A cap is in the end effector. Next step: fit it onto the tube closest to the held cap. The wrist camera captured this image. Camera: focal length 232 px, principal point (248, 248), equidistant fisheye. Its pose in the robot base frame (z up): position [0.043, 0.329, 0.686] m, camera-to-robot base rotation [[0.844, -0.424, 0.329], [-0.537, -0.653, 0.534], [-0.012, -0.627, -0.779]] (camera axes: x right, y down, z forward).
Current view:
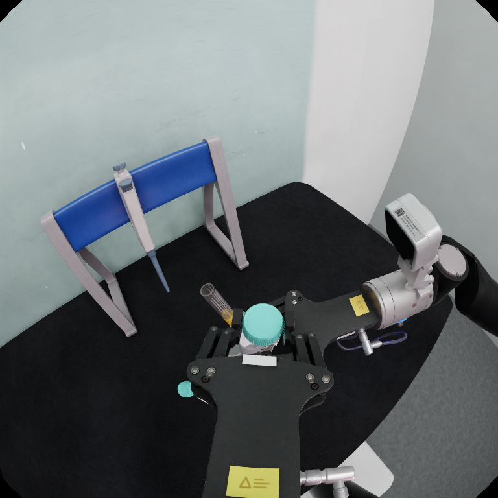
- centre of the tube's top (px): (251, 335)
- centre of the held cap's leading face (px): (262, 327)
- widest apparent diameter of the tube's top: 29 px
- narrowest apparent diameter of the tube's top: 27 px
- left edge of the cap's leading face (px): (242, 326)
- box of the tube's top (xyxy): [236, 321, 265, 349]
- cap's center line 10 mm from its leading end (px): (262, 322)
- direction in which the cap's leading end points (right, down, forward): [0.00, 0.66, 0.75]
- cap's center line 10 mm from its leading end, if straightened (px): (262, 323)
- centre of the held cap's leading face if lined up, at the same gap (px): (250, 325)
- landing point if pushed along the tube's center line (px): (261, 336)
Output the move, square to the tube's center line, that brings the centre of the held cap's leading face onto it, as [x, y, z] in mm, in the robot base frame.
[-7.5, 6.3, 0.0]
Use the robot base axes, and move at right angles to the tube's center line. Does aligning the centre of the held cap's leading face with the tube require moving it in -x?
yes
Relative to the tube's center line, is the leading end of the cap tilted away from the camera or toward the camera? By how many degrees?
toward, 2.6°
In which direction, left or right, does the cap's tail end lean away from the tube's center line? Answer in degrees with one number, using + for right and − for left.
0.3
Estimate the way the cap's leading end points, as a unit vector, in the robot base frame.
[-0.03, -0.03, -1.00]
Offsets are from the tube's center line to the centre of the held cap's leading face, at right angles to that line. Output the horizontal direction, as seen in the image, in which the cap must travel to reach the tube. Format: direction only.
left
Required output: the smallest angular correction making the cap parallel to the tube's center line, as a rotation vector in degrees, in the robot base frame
[2, -2, 0]
